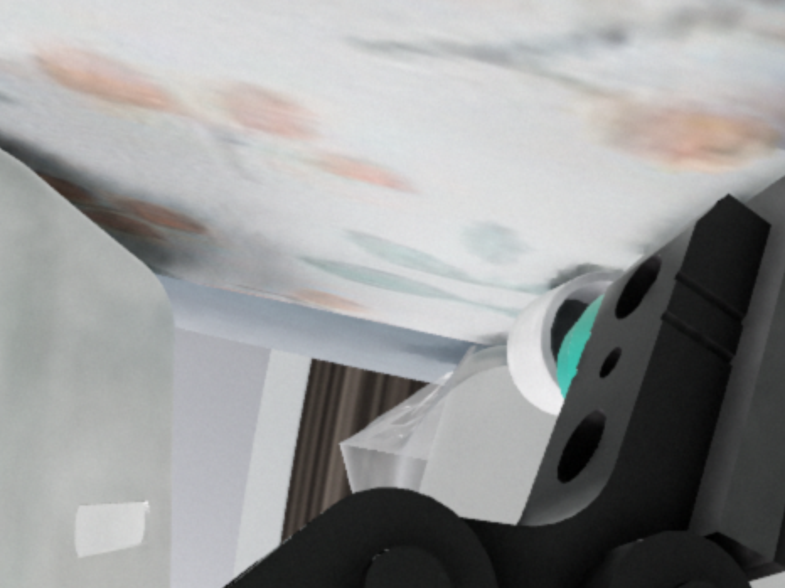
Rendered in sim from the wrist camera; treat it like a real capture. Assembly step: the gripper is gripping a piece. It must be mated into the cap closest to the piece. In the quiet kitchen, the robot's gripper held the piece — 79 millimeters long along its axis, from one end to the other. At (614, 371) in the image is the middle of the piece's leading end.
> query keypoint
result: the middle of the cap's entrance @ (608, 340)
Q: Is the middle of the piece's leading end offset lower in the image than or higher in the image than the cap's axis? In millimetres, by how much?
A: Lower, 5.0 mm
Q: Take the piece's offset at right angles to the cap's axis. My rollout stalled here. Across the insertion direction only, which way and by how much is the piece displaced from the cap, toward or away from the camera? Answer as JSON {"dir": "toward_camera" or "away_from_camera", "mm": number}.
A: {"dir": "toward_camera", "mm": 5.7}
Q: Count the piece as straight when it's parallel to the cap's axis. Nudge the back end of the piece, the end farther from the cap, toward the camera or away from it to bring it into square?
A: Toward the camera
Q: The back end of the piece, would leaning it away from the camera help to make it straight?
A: No
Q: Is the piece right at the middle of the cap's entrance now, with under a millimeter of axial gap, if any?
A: No
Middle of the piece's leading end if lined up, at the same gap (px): (639, 331)
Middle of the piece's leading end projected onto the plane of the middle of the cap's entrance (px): (585, 377)
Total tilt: 5°
